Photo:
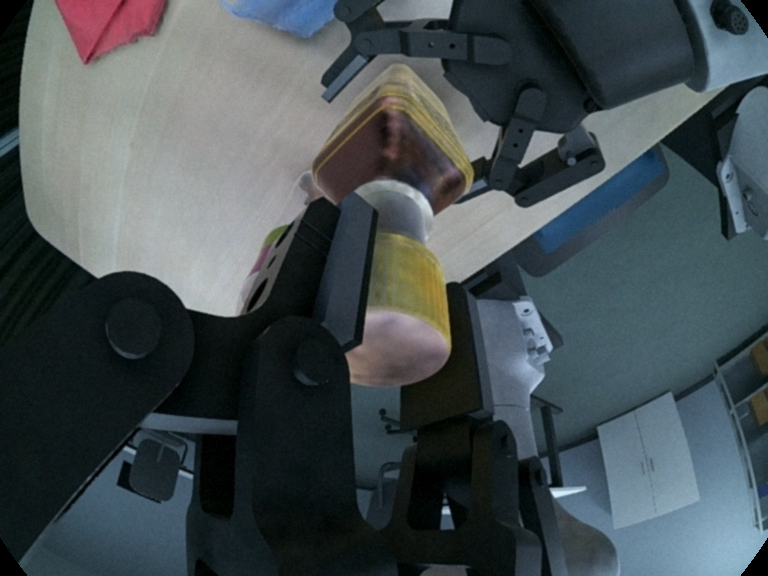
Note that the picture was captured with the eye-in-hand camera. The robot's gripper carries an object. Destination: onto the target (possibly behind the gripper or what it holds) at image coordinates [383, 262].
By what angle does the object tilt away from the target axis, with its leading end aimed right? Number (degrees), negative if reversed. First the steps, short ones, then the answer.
Leading end at (382, 282)
20 mm back along its center line: (377, 348)
If it were straight, that would be at (376, 348)
The difference has a component of 1.4 px right
At about 4.61 px/mm, that's 1.4 / 4.61 = 0.3 mm
Its tail end leans asin(0.3 / 20) = 1° that way, so its leading end points left
Final answer: -1

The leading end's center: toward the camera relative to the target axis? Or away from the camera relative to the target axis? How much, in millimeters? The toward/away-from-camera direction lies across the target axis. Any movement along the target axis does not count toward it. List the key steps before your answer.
Leading end at (382, 282), target at (383, 262)
Gap along the axis ≈ 12.4 mm
Pushed straight on, it lands at (384, 252)
Its miss has a component of 10.3 px toward the camera
Scale that way ≈ 2.6 px/mm
Offset = 10.3 / 2.6 = 4.0 mm
Final answer: toward, 4.0 mm
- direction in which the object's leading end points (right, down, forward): [0.04, -0.72, 0.70]
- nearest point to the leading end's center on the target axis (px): (381, 293)
